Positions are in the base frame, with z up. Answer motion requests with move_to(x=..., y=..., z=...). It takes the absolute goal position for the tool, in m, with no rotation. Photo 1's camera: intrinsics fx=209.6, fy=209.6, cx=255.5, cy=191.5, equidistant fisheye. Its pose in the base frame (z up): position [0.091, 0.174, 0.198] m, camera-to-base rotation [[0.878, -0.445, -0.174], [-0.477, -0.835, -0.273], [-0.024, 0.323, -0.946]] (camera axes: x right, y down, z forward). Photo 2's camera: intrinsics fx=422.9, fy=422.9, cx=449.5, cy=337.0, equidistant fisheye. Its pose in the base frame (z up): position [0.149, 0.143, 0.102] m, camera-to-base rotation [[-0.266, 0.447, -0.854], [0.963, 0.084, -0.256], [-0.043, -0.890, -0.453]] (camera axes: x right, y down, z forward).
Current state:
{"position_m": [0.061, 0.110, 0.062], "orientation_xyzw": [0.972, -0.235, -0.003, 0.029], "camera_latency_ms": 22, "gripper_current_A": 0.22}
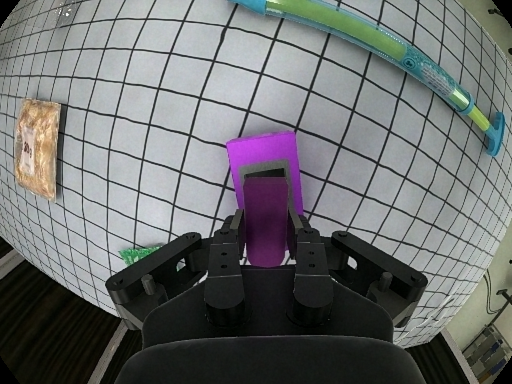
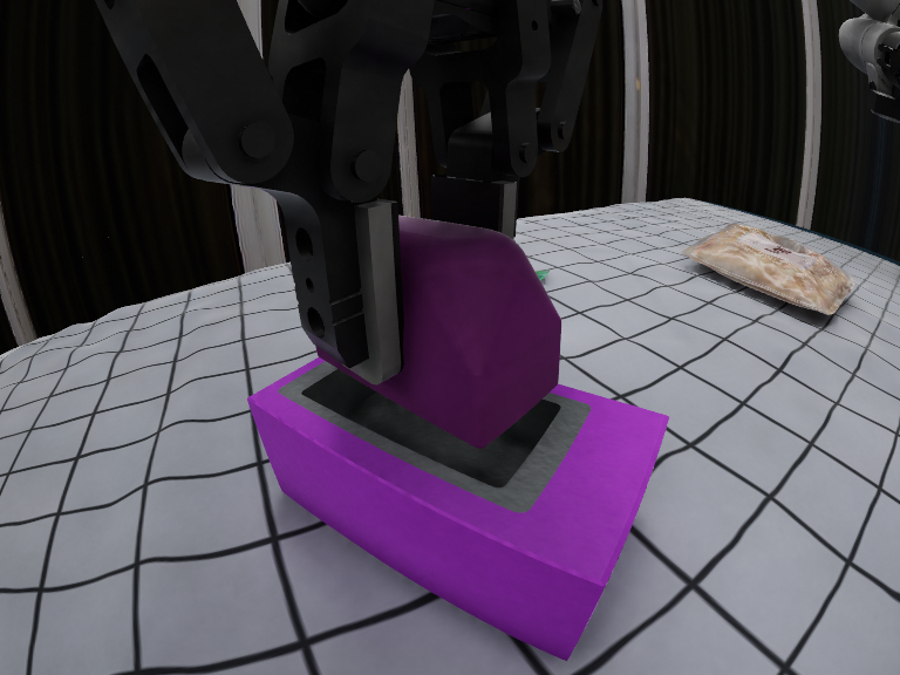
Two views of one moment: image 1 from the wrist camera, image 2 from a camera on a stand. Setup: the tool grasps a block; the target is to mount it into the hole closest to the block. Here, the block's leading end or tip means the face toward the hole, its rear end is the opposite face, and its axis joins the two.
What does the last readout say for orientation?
[0.972, -0.235, -0.003, 0.029]
